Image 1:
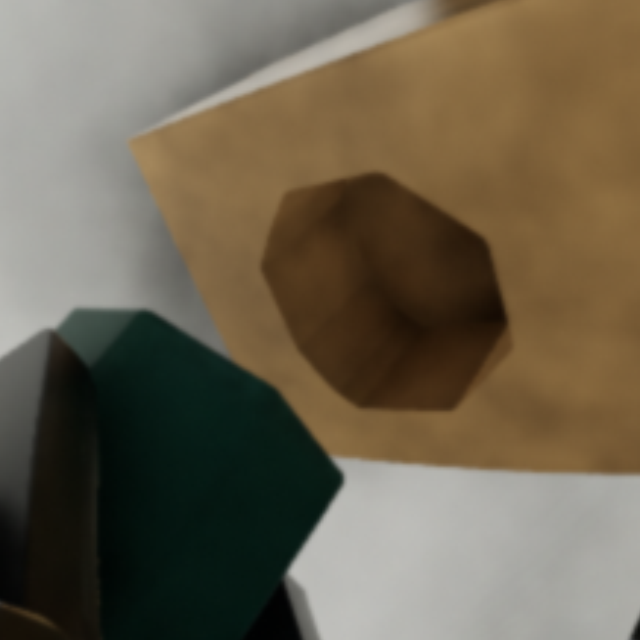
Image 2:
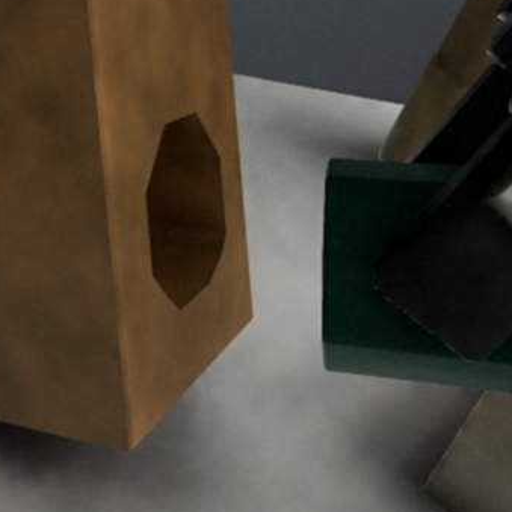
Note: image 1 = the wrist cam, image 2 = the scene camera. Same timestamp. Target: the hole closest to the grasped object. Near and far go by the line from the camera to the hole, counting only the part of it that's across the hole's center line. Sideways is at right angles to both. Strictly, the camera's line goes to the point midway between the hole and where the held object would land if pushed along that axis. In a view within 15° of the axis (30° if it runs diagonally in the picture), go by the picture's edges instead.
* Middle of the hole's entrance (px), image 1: [378, 309]
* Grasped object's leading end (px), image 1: [209, 412]
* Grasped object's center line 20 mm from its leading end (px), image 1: [110, 540]
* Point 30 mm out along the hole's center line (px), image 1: [253, 442]
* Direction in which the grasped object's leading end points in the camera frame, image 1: [0.56, -0.62, 0.55]
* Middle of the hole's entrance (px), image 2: [189, 208]
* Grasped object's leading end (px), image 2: [323, 259]
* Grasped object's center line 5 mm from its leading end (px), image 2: [350, 262]
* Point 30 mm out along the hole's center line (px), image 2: [331, 221]
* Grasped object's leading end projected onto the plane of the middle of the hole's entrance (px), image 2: [186, 244]
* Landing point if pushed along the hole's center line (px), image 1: [333, 294]
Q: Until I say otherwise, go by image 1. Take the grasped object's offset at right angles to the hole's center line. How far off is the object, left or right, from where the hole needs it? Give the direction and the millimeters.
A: 6 mm left
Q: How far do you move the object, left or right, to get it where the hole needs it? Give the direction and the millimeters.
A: 6 mm right
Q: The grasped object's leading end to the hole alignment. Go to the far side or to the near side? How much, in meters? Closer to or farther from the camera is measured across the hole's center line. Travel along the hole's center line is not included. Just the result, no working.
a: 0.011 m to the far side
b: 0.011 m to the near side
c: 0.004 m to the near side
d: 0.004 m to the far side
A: c
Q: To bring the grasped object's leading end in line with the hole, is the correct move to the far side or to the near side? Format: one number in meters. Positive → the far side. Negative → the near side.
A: -0.004
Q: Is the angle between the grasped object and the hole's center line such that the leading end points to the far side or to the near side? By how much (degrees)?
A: Near side, 10.6 deg
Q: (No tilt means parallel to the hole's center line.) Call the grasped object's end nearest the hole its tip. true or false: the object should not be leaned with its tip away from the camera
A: false
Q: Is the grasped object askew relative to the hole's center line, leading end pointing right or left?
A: Left
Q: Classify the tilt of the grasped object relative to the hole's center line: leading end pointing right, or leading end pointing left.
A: Left
